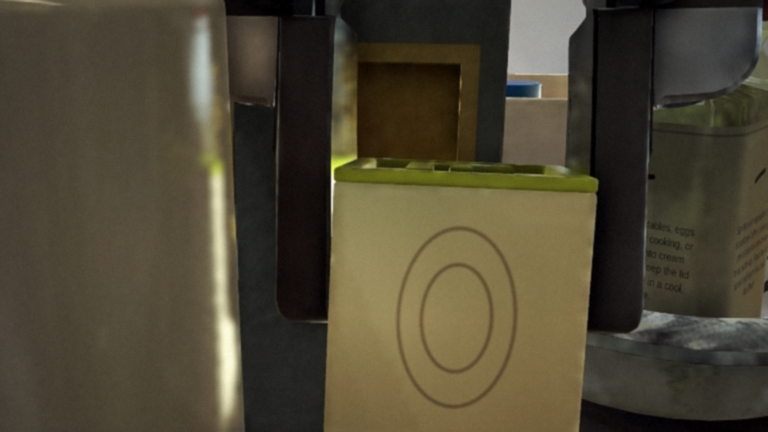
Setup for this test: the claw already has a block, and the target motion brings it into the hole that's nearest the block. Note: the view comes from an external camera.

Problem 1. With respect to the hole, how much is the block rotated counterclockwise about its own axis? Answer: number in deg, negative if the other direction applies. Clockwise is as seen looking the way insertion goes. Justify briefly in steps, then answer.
Across its leading end, its midline runs from [354, 262] to [554, 274]
Matched to the hole, that would run from [354, 264] to [554, 273]
So it's rolled about 1° clockwise
Final answer: -1

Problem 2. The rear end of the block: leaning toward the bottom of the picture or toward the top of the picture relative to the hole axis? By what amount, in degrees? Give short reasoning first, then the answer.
Leading end at [453, 268]
20 mm back along its center line: [453, 297]
If it were straight, that would be at [453, 320]
The difference has a component of 22.3 px toward the top of the picture
At about 7.78 px/mm, that's 22.3 / 7.78 = 2.9 mm
Its rear end leans asin(2.9 / 20) = 8° that way, so its leading end points toward the bottom of the picture
Final answer: 8° up

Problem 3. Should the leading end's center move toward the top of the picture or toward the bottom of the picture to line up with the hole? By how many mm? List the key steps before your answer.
Leading end at [453, 268], hole at [374, 152]
Gap along the axis ≈ 31.3 mm
Pushed straight in, it lands at [453, 214]
Its miss has a component of 60.4 px toward the bottom of the picture
Scale that way ≈ 5.45 px/mm
Offset = 60.4 / 5.45 = 11.1 mm
Final answer: 11.1 mm up

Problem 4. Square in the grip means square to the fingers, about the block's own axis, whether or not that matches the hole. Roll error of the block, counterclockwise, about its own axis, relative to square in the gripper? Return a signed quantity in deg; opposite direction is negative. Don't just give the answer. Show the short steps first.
Across its leading end, its midline runs from [354, 262] to [554, 274]
Square in the fingers, that would run from [354, 266] to [554, 271]
So it's rolled about 2° clockwise
Final answer: -2

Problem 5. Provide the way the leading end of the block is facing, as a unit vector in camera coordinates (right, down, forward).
[0.09, -0.11, 0.99]
